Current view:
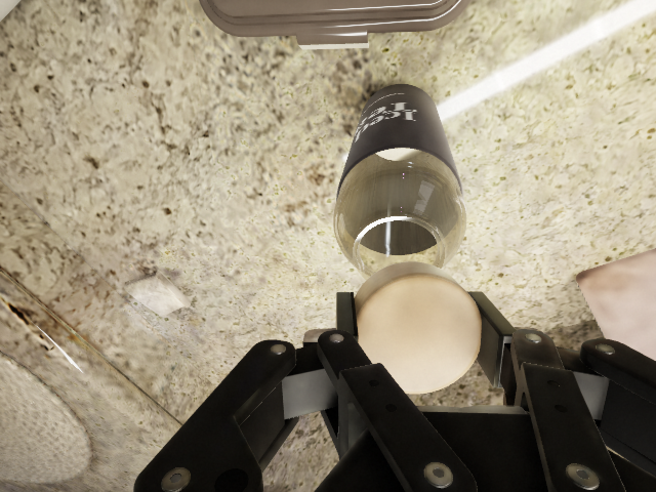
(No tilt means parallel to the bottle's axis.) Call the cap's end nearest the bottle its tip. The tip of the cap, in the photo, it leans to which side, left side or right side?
left

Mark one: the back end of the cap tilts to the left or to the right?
right

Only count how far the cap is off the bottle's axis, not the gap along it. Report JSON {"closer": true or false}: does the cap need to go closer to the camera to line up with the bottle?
{"closer": true}

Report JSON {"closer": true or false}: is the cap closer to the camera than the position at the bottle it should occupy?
{"closer": false}

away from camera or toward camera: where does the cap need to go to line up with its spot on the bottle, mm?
toward camera, 18 mm

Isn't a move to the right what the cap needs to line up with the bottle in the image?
No

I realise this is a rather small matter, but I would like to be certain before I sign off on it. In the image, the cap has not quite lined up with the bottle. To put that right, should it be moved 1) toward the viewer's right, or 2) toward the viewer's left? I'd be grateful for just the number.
2

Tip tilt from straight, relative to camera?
20° away from the camera.
